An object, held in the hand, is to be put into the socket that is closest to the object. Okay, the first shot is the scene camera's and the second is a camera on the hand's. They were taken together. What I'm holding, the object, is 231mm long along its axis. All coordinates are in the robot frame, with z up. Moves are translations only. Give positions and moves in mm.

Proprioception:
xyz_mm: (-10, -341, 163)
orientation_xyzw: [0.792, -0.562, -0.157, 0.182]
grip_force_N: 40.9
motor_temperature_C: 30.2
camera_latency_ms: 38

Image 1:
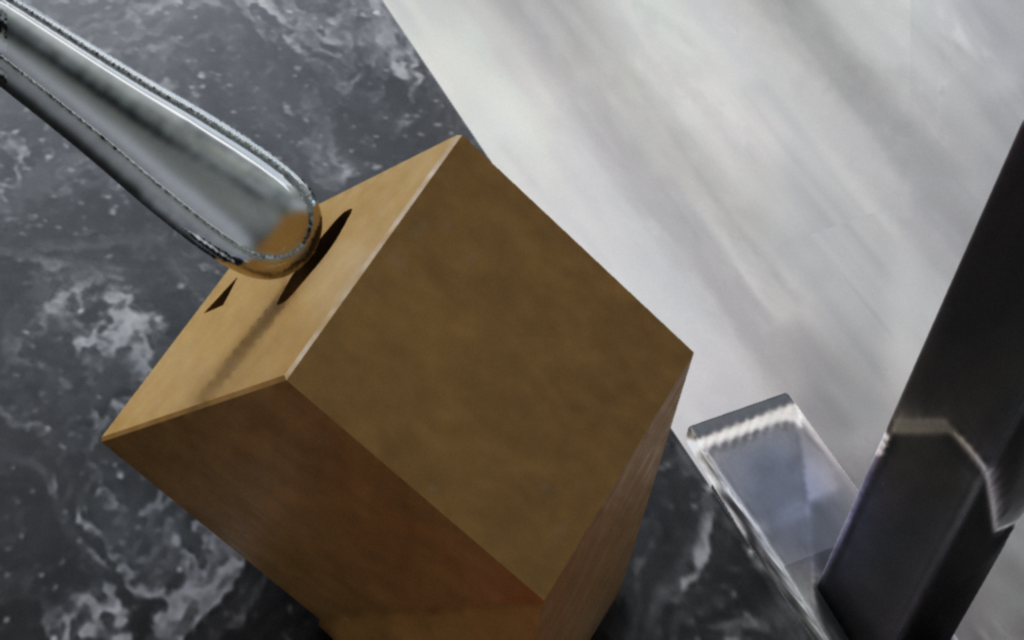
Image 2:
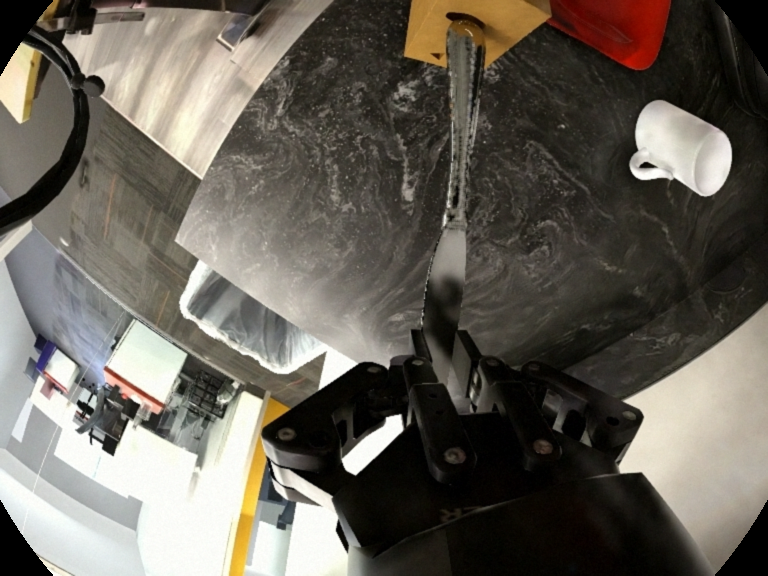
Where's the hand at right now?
(-10, -341, 163)
